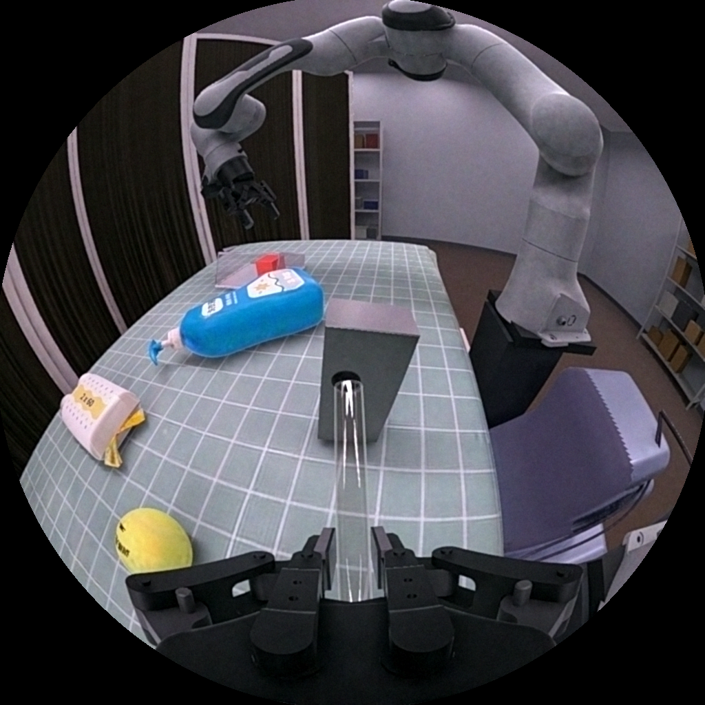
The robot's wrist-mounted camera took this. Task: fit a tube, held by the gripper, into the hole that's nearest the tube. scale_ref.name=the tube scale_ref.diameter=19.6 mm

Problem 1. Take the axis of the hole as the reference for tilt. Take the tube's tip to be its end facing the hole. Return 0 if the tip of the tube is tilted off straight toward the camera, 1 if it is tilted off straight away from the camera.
0

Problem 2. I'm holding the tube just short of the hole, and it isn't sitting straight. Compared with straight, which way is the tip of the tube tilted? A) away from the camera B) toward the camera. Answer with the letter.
B

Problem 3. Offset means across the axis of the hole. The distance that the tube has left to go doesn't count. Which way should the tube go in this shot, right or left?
It should go left.

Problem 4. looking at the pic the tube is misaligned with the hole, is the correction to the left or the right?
to the left

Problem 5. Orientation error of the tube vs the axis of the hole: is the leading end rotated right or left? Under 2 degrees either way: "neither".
neither

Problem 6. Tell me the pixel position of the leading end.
(348, 386)

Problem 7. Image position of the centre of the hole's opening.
(345, 381)

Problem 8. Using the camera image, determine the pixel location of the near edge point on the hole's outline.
(345, 370)

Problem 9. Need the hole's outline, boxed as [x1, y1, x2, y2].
[331, 370, 360, 390]

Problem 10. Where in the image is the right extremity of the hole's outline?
(360, 381)

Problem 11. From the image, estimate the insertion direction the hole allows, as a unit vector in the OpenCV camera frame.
[-0.01, -0.65, 0.76]

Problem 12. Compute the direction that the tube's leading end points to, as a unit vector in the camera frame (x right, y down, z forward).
[-0.03, -0.83, 0.56]

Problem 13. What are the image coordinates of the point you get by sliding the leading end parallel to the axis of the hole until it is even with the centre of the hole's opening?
(348, 381)

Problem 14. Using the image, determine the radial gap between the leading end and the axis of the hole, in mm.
2
